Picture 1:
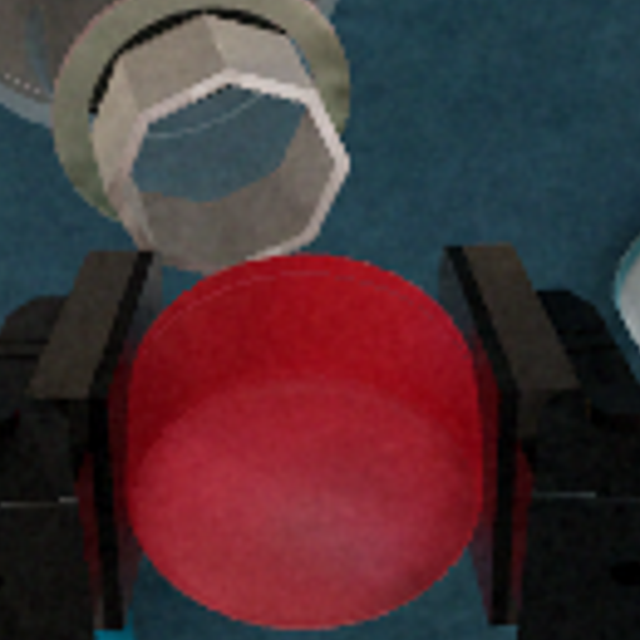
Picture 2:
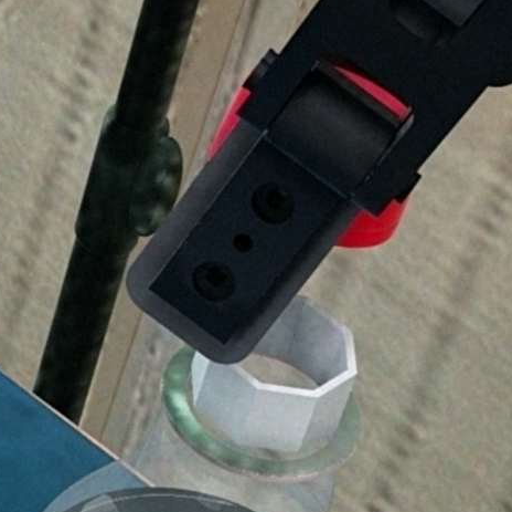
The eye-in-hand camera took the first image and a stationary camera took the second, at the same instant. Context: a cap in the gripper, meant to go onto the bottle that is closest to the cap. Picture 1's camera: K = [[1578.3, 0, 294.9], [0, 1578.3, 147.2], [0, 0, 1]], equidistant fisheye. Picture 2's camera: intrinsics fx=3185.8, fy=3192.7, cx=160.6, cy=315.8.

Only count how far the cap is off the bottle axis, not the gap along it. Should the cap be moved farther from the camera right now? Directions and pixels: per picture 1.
No
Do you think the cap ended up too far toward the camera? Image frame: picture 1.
No
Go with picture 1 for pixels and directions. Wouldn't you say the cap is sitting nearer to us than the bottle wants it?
No
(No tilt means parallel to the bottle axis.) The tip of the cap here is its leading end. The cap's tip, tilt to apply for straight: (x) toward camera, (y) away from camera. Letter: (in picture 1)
x
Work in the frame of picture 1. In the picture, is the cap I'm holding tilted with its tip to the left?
No
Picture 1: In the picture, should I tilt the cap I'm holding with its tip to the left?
Yes
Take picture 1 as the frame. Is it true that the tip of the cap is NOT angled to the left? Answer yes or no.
yes
